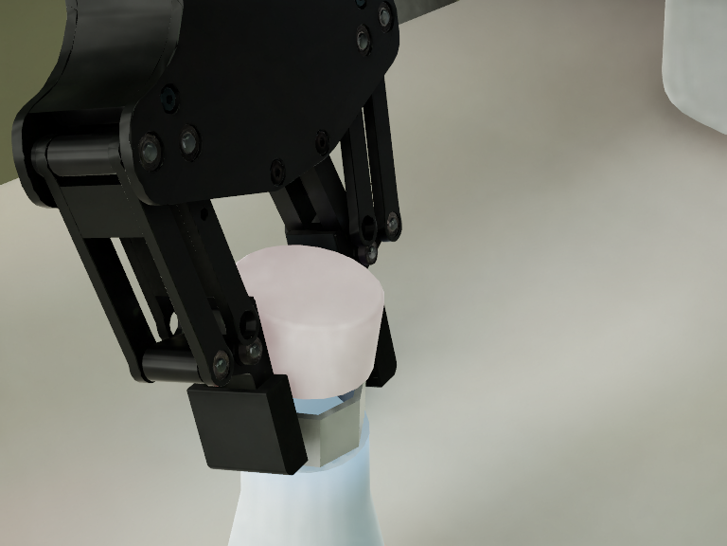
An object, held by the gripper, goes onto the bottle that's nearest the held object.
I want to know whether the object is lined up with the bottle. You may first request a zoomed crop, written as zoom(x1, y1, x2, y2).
zoom(170, 190, 460, 480)
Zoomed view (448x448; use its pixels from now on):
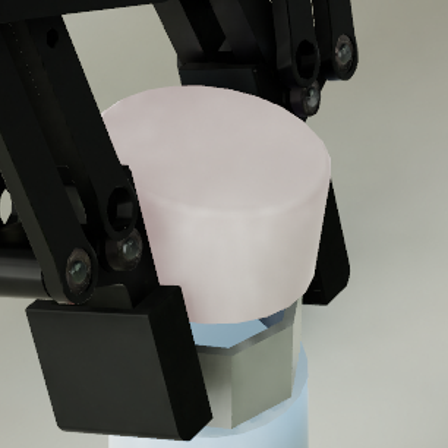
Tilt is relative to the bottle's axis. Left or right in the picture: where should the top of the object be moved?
Left
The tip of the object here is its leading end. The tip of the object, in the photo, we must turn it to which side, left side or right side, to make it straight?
right
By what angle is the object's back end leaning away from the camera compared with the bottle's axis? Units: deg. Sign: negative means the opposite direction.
7.2
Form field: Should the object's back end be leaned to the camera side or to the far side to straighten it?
The back end should be leaned 7.2° to the camera side.
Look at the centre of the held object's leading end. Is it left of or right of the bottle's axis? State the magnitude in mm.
left, 2 mm
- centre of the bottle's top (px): [208, 289]
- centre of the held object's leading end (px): [196, 252]
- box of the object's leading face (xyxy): [76, 187, 313, 324]
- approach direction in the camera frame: [-0.02, 0.78, 0.62]
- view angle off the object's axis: 55.9 deg
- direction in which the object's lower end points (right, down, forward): [-0.14, 0.85, 0.51]
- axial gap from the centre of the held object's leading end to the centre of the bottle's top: 6 mm
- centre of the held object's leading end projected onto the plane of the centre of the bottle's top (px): [196, 286]
